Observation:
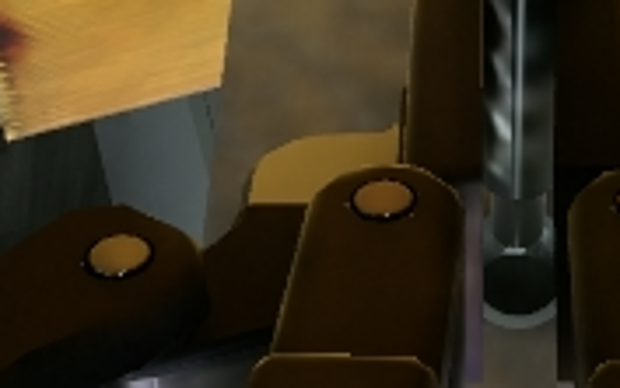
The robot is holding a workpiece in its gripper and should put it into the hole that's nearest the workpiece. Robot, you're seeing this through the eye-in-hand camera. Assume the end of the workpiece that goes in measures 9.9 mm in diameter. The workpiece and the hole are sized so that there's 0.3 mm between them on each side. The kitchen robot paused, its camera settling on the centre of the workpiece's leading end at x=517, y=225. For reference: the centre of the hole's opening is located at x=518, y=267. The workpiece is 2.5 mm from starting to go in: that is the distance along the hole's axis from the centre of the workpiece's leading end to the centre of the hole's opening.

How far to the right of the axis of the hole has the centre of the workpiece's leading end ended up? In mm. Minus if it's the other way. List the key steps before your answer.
Leading end at x=517, y=225, hole at x=518, y=267
Gap along the axis ≈ 2.5 mm
Pushed straight in, it lands at x=517, y=229
Its miss has a component of 1.1 px left
Scale that way ≈ 8.89 px/mm
Offset = 1.1 / 8.89 = 0.1 mm
Answer: -0.1
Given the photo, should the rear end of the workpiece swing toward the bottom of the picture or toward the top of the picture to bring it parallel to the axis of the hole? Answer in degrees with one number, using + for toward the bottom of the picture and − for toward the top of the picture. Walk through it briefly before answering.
Leading end at x=517, y=225
30 mm back along its center line: x=520, y=66
If it were straight, that would be at x=522, y=163
The difference has a component of 102.3 px toward the top of the picture
At about 9.86 px/mm, that's 102.3 / 9.86 = 10.4 mm
Its rear end leans asin(10.4 / 30) = 20° that way, so its leading end points toward the bottom of the picture
Answer: +20
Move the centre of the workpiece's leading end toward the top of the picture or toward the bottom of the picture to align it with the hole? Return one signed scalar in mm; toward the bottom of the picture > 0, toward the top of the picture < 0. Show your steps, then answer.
Leading end at x=517, y=225, hole at x=518, y=267
Gap along the axis ≈ 2.5 mm
Pushed straight in, it lands at x=517, y=229
Its miss has a component of 37.6 px toward the top of the picture
Scale that way ≈ 9.01 px/mm
Offset = 37.6 / 9.01 = 4.2 mm
Answer: +4.2
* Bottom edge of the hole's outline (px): x=518, y=316
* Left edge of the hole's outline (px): x=470, y=267
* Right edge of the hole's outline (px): x=565, y=267
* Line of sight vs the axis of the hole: 10°
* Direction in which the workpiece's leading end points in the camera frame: [-0.02, 0.72, 0.70]
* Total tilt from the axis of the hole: 20°
